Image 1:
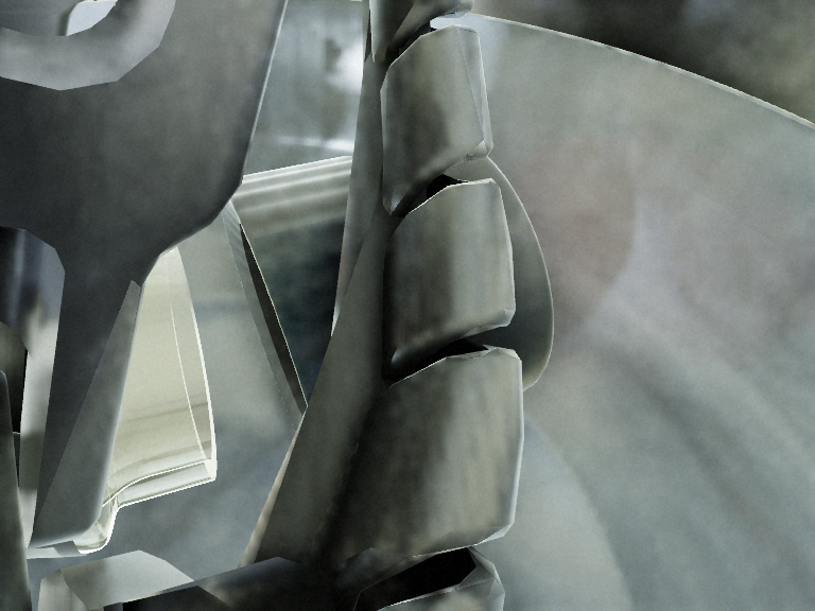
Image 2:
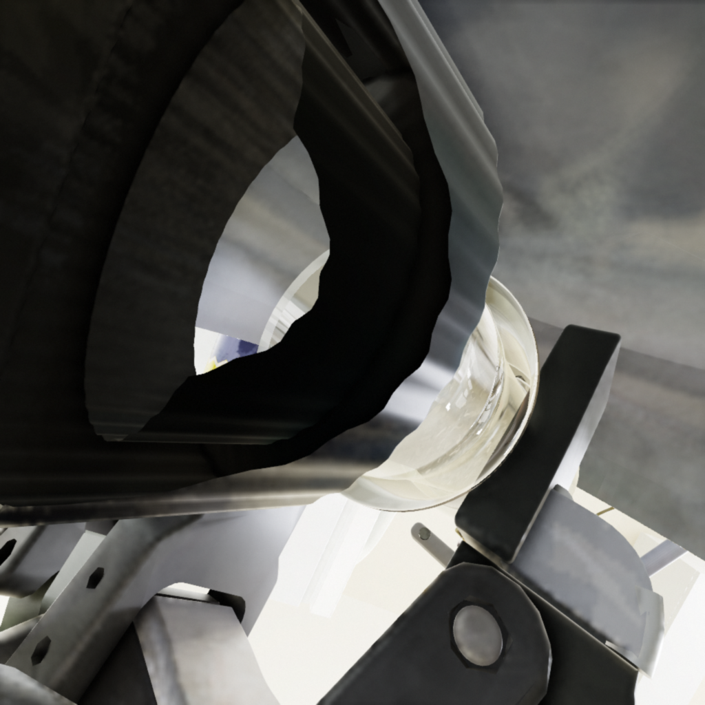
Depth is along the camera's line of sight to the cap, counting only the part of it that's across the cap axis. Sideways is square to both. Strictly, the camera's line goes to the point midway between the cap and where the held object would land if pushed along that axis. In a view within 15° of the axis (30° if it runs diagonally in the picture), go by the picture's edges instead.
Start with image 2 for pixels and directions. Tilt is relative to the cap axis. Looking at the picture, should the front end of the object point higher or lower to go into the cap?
lower
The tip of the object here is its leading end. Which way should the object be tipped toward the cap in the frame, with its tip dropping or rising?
dropping
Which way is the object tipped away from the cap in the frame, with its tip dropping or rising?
rising
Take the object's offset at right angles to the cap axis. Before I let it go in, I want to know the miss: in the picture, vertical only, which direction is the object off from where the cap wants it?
Down
